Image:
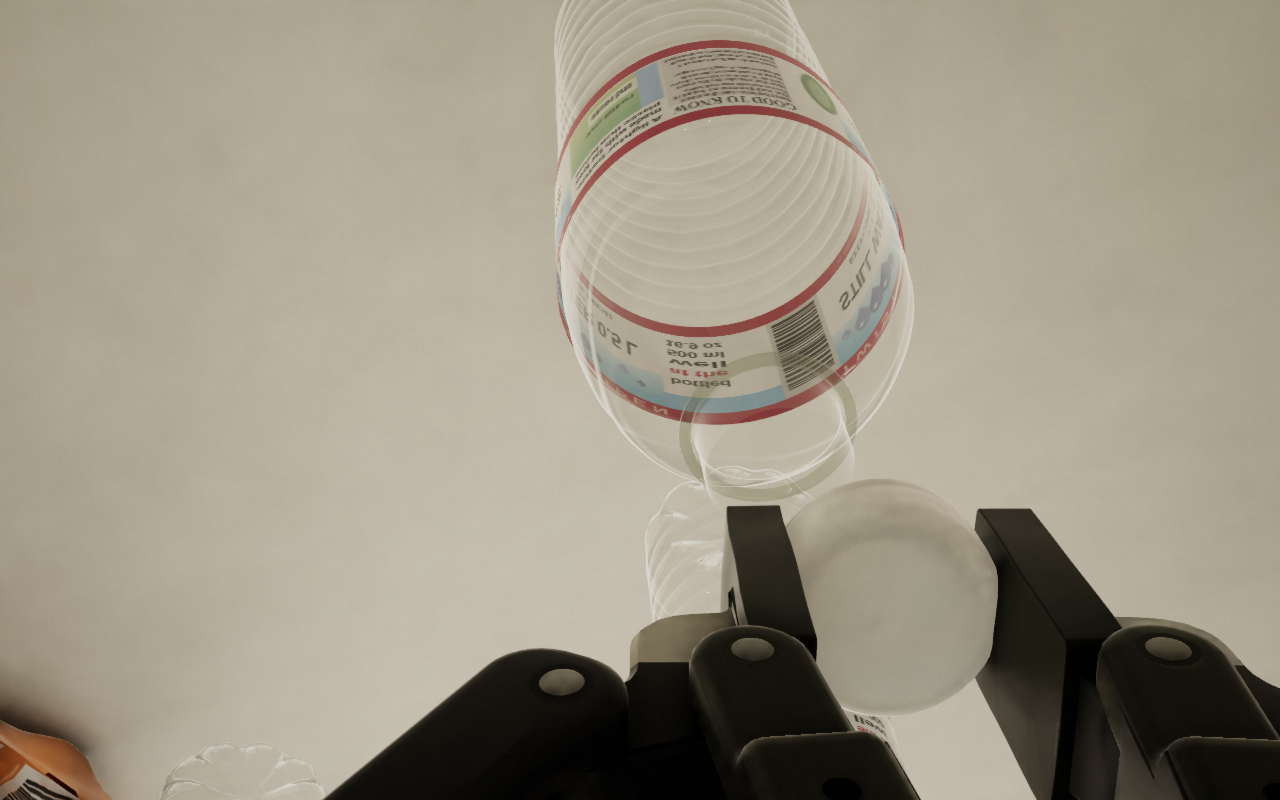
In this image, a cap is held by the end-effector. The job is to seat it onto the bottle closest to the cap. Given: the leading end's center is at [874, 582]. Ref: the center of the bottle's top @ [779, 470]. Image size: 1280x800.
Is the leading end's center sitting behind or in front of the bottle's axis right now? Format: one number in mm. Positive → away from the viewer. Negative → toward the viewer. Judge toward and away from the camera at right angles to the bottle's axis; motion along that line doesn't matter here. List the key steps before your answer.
Leading end at [874, 582], bottle at [779, 470]
Gap along the axis ≈ 28.0 mm
Pushed straight on, it lands at [830, 454]
Its miss has a component of 0.1 px toward the viewer
Scale that way ≈ 5.33 px/mm
Offset = 0.1 / 5.33 = 0.0 mm
So: 0.0
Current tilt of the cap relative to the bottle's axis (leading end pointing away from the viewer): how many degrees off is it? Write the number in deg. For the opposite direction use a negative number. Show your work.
Leading end at [874, 582]
10 mm back along its center line: [889, 613]
If it were straight, that would be at [893, 637]
The difference has a component of 20.2 px toward the viewer
At about 5.8 px/mm, that's 20.2 / 5.8 = 3.5 mm
Its rear end leans asin(3.5 / 10) = 20° that way, so its leading end points away from the viewer
So: +20
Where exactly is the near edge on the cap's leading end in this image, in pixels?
[842, 483]
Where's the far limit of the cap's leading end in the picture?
[906, 677]
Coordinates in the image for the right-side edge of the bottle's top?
[853, 447]
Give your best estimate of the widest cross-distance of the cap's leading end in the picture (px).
221
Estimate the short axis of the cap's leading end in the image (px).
203
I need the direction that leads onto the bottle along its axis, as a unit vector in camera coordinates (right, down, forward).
[-0.08, -0.56, 0.83]
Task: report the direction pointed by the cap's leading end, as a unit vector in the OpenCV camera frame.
[-0.01, -0.24, 0.97]
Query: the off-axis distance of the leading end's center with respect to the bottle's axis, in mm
7.7
